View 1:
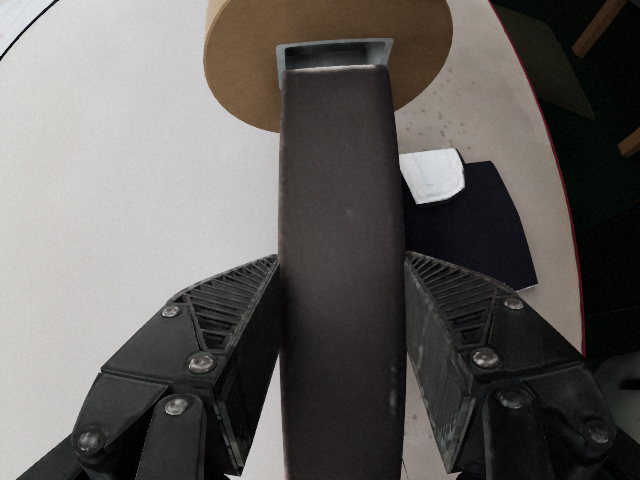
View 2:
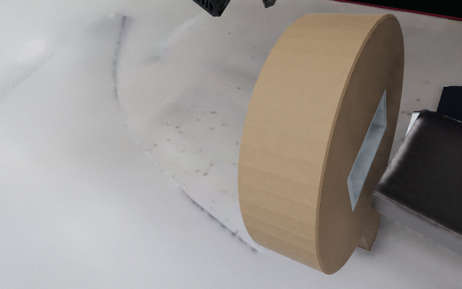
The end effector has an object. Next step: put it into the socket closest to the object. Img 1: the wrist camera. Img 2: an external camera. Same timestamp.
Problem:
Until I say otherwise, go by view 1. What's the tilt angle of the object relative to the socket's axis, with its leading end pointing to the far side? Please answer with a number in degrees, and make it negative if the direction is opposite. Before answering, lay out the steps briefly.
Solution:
If it were straight, the object would be seen about 47° from end-on
It's seen about 54° from end-on
Its tail end leans 54 - 47 = 7° to the far side, so its leading end points to the near side
=> -7
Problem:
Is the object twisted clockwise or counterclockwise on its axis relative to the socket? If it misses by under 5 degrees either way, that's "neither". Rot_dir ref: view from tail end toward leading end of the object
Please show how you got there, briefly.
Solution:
Across its leading end, its midline runs from (287,84) to (386,79)
Matched to the socket, that would run from (286,80) to (385,83)
So it's rolled about 10° counterclockwise
=> counterclockwise
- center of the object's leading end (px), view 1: (336,80)
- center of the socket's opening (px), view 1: (334,63)
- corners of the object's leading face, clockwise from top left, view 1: (281,69), (388,63), (384,93), (291,98)
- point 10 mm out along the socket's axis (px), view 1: (339,78)
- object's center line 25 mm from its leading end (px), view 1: (338,133)
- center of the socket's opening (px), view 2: (369,150)
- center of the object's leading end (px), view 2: (395,159)
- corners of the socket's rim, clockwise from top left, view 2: (383,95), (384,129), (354,204), (350,176)
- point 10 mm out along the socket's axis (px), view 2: (393,155)
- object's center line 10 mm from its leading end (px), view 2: (419,170)
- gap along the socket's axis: 11.0 mm
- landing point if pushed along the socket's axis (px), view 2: (368,153)
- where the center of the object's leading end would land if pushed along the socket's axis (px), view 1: (330,63)
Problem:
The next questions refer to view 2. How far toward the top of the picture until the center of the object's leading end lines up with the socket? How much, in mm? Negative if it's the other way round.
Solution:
+1.4
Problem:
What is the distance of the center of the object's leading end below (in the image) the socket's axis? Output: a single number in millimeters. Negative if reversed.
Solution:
+1.4
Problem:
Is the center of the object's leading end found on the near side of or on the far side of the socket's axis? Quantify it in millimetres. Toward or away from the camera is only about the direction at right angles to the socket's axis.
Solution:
0.8 mm to the near side
